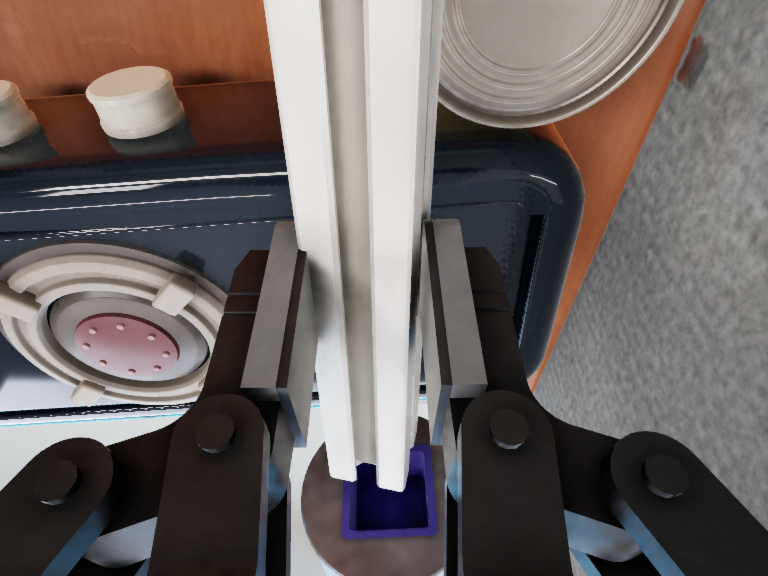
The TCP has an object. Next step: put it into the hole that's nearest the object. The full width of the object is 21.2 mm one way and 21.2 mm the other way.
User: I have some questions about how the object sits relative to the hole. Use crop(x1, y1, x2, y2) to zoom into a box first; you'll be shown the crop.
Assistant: crop(160, 156, 580, 576)
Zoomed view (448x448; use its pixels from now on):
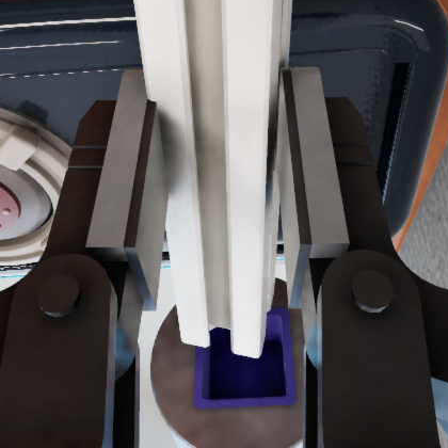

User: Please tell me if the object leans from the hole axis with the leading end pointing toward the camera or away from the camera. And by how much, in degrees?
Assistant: 5° toward

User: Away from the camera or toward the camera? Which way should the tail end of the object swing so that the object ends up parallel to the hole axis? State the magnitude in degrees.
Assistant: 5° toward

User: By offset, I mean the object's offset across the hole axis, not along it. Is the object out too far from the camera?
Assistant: Yes

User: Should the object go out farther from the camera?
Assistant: No

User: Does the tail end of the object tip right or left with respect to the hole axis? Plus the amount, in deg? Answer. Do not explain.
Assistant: 4° right

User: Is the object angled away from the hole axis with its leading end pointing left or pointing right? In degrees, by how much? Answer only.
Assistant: 4° left

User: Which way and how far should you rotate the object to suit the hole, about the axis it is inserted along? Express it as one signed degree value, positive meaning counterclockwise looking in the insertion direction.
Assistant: +14°

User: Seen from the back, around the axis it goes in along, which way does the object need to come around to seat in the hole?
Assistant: Counterclockwise

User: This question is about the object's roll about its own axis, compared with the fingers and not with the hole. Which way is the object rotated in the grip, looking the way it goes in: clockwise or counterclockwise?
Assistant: clockwise

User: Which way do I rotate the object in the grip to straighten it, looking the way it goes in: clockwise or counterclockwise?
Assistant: counterclockwise

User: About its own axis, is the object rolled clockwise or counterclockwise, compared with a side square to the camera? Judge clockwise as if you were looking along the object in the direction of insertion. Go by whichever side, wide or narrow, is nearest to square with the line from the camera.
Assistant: clockwise

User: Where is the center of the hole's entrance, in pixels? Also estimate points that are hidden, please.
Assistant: (243, 354)

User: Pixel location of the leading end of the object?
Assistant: (229, 314)

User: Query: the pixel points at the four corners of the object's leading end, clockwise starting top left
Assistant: (202, 275), (274, 288), (260, 359), (179, 341)

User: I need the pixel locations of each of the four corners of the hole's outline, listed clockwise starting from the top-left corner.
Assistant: (203, 318), (281, 314), (288, 396), (201, 400)

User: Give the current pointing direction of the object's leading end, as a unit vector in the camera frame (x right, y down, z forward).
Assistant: [0.01, 0.77, 0.63]

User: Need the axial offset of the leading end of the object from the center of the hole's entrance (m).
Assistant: 0.0102

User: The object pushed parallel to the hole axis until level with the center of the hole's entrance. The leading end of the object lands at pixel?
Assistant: (232, 331)

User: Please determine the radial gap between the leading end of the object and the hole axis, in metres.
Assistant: 0.0076
